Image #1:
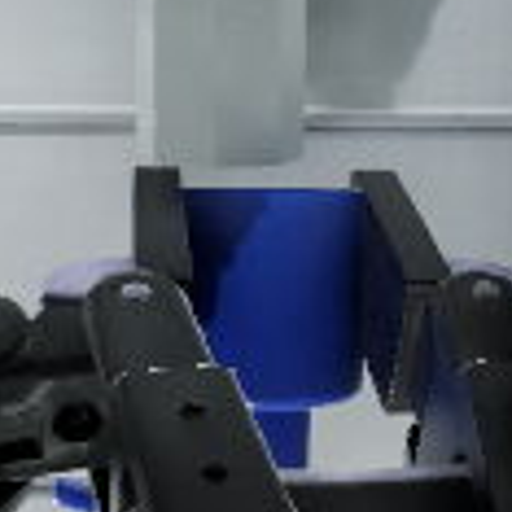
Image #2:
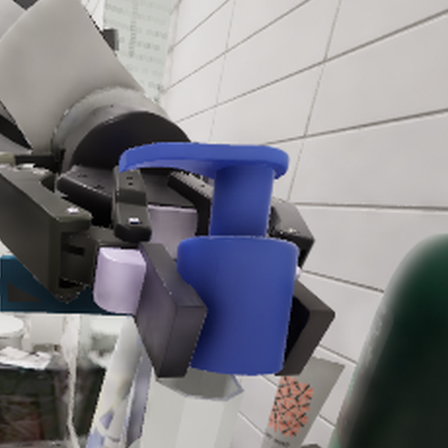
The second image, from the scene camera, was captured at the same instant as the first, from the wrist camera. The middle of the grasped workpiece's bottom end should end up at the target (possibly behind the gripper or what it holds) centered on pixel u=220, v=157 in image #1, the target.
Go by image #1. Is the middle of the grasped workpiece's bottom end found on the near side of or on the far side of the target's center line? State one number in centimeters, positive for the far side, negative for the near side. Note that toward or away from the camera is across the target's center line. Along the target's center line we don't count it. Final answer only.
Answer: 0.0
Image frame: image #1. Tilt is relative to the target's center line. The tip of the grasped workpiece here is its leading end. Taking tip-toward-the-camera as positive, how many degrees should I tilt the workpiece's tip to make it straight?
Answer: 10 degrees
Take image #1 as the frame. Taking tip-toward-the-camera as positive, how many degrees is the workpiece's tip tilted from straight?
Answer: -10 degrees
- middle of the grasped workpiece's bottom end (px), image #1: (268, 189)
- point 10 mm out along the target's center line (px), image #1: (219, 222)
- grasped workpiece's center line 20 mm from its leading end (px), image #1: (266, 321)
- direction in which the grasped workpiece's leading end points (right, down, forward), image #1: [0.02, -0.99, 0.12]
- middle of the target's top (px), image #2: (196, 377)
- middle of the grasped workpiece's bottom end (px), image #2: (222, 359)
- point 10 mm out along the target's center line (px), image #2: (204, 343)
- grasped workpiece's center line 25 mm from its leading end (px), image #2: (233, 266)
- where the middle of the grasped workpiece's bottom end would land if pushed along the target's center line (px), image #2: (218, 375)
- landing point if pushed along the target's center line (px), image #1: (269, 158)
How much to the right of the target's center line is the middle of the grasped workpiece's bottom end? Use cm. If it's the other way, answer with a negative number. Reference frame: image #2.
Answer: 0.6
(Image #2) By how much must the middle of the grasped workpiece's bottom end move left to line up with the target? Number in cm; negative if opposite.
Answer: 0.6
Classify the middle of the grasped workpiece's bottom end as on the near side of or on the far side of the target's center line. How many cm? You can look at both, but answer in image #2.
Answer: 0.5 cm to the far side
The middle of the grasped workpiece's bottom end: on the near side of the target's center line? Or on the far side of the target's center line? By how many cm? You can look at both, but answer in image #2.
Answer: 0.5 cm to the far side
